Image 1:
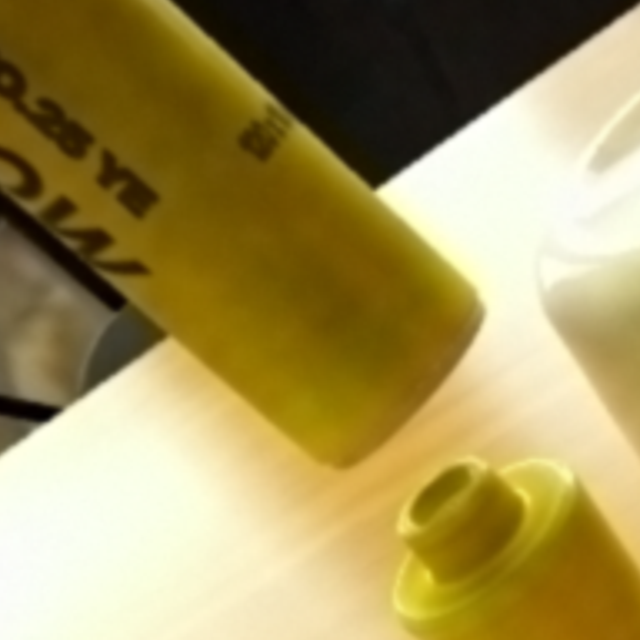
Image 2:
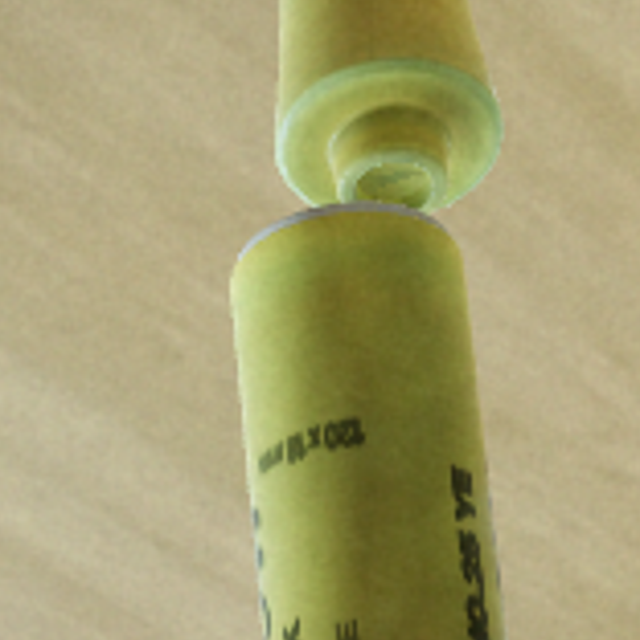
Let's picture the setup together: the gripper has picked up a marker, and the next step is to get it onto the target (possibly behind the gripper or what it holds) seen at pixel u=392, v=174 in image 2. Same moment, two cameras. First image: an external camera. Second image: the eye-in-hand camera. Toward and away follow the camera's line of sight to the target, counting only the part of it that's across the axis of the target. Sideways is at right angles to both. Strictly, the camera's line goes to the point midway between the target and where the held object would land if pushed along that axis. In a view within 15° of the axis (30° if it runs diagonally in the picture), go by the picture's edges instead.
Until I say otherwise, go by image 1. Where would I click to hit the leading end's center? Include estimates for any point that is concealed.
[411, 388]

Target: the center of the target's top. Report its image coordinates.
[454, 511]

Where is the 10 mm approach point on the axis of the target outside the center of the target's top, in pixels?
[371, 422]

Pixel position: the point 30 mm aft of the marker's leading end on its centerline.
[91, 99]

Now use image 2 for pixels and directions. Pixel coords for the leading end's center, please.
[344, 259]

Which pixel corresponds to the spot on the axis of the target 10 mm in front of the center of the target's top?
[403, 263]

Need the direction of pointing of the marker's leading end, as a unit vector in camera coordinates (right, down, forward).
[-0.01, -0.90, 0.44]

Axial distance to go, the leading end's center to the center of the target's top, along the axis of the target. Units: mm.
9.1 mm

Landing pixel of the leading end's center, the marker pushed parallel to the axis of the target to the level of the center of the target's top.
[336, 178]

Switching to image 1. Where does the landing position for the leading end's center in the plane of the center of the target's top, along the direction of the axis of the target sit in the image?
[484, 470]

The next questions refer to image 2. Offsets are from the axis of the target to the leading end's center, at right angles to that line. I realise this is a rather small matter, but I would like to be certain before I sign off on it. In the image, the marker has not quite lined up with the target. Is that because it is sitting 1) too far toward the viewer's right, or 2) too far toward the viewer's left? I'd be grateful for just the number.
2

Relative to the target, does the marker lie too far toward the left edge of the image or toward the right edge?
It lies too far toward the left edge.

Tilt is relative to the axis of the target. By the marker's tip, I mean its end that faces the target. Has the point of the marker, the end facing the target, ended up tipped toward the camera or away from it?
Toward the camera

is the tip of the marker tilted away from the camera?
no

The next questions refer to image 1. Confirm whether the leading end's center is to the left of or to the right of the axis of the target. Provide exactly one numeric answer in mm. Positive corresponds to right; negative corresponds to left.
4.0

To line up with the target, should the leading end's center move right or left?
left
